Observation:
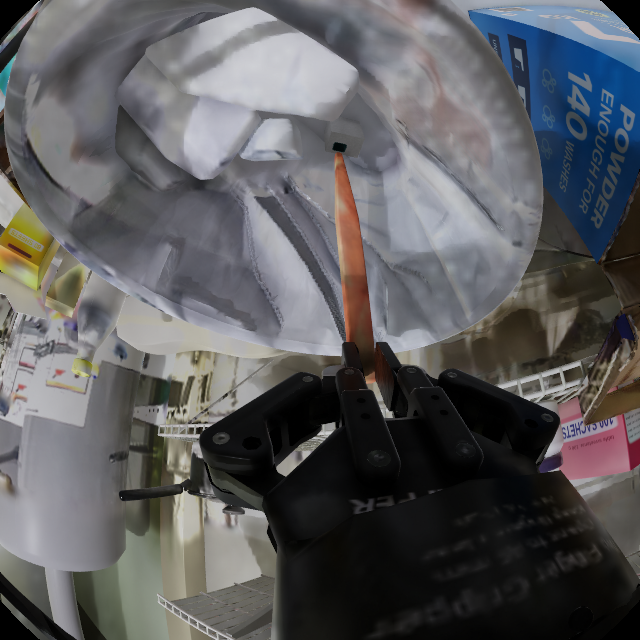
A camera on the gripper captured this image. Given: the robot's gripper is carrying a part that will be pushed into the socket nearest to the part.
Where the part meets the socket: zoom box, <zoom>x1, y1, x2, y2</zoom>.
<zoom>290, 110, 390, 210</zoom>
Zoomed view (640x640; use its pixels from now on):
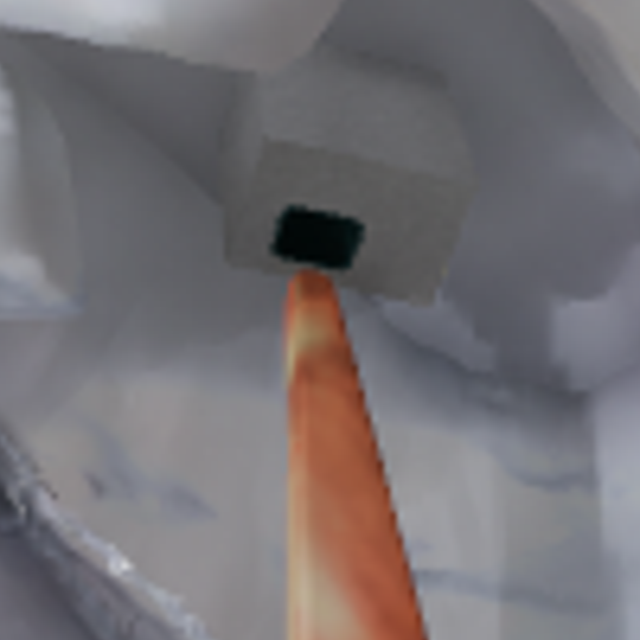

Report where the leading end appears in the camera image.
(308, 284)

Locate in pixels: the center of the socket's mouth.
(317, 238)

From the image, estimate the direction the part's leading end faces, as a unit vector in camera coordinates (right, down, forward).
[-0.04, -0.93, 0.37]

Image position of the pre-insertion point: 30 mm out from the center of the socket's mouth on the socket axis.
(331, 332)

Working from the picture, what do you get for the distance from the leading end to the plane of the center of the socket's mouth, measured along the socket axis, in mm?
15.0

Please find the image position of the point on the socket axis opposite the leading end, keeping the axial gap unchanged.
(324, 283)

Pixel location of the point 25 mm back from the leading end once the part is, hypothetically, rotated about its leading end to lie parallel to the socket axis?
(319, 368)

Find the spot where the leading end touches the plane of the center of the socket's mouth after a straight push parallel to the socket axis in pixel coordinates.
(301, 239)

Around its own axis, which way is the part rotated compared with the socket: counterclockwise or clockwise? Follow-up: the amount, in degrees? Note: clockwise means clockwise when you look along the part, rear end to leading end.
Hard to tell from this view: somewhere between 20° clockwise and 8° counterclockwise. A closer look or another angle would help.

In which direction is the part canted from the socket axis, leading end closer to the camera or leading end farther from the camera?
Closer

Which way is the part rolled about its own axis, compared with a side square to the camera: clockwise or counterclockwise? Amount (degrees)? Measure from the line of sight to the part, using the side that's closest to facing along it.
Unclear from this view: probably between 44° clockwise and 15° clockwise. A closer look or another angle would help.
